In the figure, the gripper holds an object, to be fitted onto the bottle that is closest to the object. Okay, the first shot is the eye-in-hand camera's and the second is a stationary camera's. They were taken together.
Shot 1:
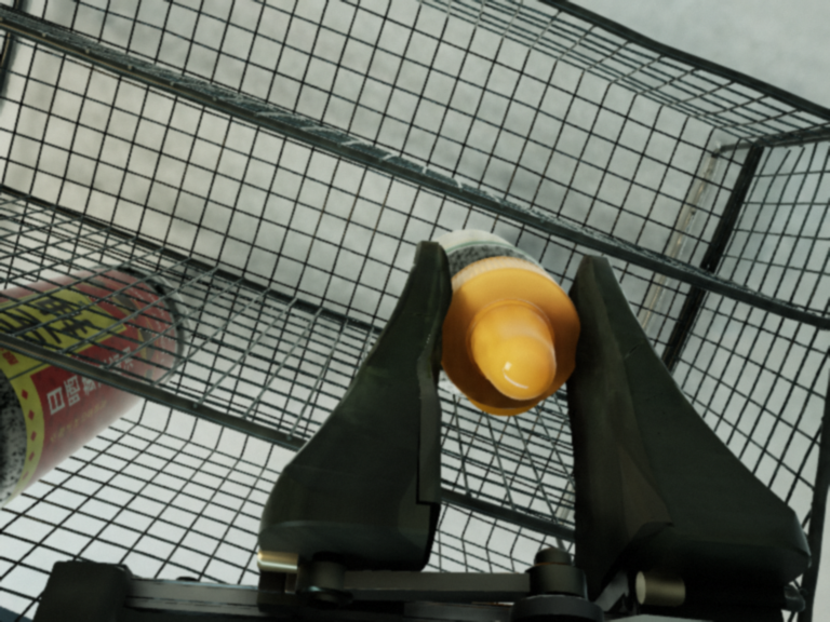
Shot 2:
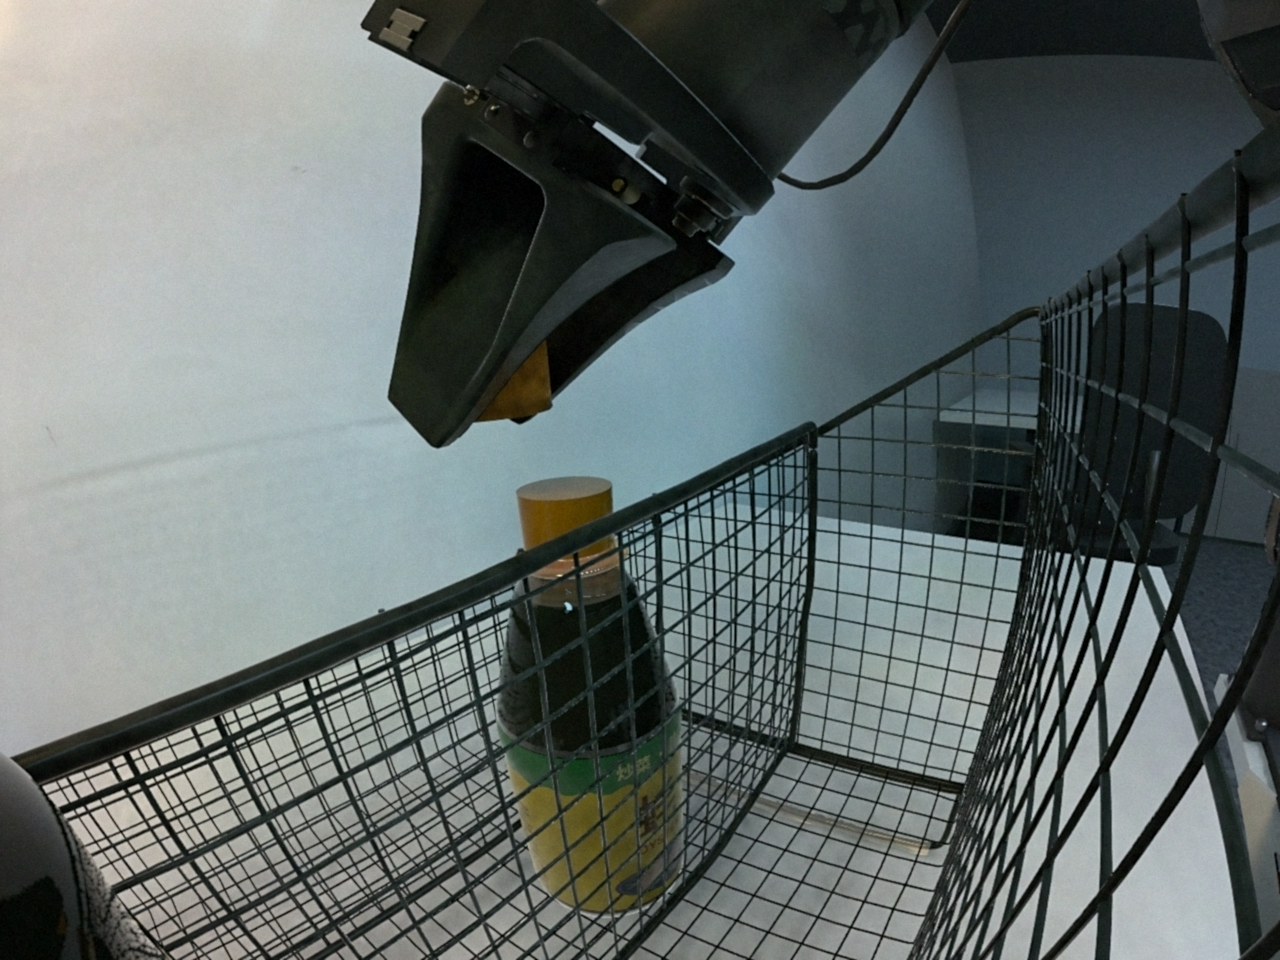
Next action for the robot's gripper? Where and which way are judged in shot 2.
Move the object 16.3 mm to the right and 4.2 mm nearer to the camera. Then push it straight on.
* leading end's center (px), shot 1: (501,323)
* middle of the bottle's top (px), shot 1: (505,370)
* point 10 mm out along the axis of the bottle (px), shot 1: (510,380)
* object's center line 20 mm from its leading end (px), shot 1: (509,341)
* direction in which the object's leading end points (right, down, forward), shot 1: [0.03, -0.17, 0.99]
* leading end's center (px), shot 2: (494,413)
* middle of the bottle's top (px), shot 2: (563,487)
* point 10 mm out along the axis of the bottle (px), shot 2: (560,449)
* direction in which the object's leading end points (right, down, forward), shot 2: [0.06, 0.97, 0.25]
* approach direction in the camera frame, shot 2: [0.06, 0.97, 0.23]
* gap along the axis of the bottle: 20.3 mm
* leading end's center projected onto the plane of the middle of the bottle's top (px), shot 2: (502,489)
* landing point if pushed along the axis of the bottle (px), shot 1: (492,308)
